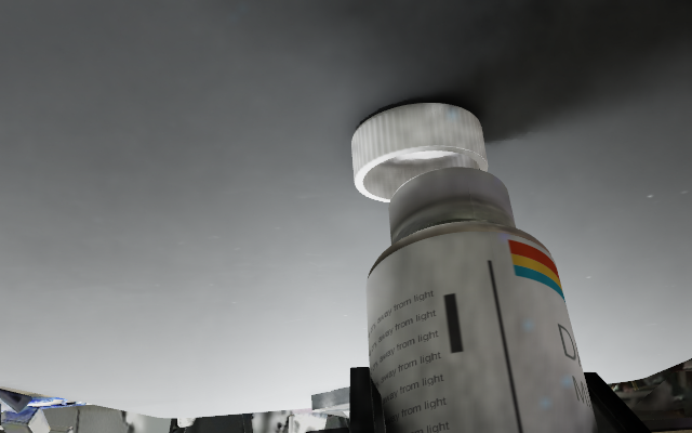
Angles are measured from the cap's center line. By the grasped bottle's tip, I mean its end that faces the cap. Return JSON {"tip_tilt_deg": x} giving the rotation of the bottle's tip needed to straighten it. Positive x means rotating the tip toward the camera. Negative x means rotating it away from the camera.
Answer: {"tip_tilt_deg": 15.7}

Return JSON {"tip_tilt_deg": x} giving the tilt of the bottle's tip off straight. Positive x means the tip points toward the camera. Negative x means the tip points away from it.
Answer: {"tip_tilt_deg": -15.7}

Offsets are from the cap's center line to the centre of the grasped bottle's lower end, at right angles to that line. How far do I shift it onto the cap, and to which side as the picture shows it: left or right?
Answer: 7 mm to the left

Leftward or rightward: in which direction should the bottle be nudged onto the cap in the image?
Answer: Leftward
